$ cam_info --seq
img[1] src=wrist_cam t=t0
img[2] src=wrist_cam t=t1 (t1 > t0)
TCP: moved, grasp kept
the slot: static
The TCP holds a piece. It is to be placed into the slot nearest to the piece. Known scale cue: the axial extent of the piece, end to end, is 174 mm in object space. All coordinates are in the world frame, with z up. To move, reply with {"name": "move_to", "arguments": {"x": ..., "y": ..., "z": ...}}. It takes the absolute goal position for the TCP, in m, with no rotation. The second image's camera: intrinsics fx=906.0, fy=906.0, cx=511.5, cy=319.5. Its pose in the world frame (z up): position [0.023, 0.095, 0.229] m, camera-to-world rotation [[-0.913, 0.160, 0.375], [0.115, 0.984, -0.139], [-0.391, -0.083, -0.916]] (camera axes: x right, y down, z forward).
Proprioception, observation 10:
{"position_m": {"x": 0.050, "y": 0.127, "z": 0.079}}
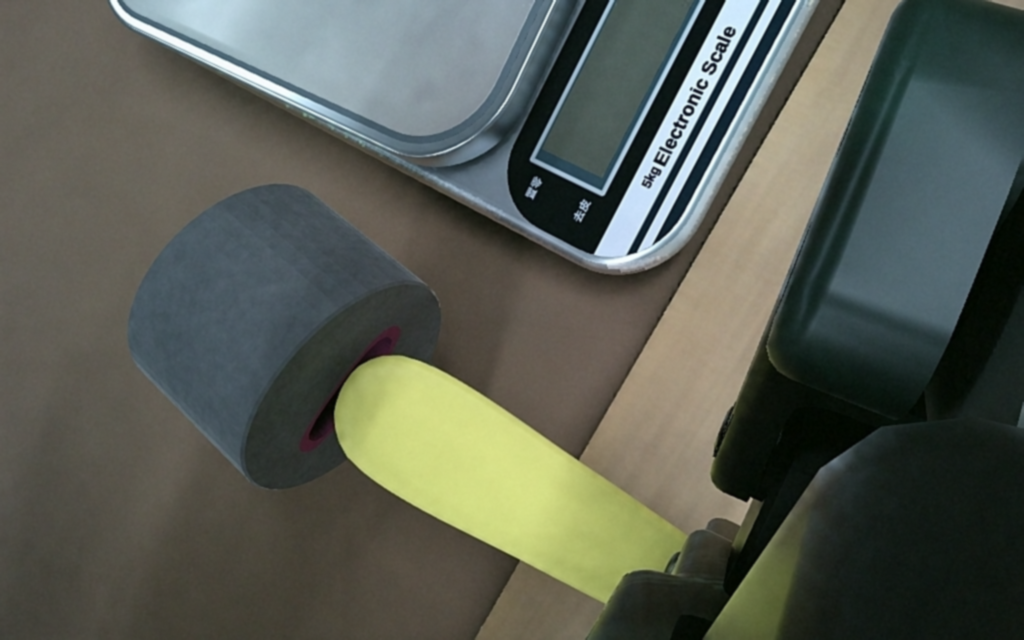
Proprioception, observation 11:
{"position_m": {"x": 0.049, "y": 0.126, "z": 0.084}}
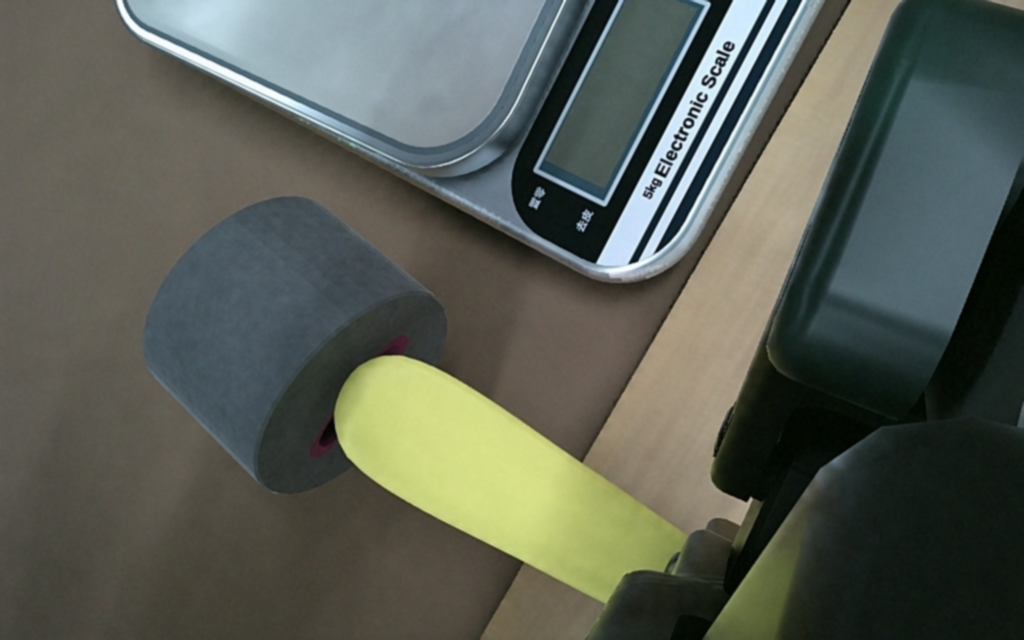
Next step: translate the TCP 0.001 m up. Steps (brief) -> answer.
Now at {"x": 0.049, "y": 0.126, "z": 0.084}
Move by {"x": 0.000, "y": 0.000, "z": 0.001}
x: 0.049 + 0.000 = 0.049
y: 0.126 + 0.000 = 0.126
z: 0.084 + 0.001 = 0.085
Answer: {"name": "move_to", "arguments": {"x": 0.049, "y": 0.126, "z": 0.085}}
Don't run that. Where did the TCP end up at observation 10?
{"x": 0.050, "y": 0.127, "z": 0.079}
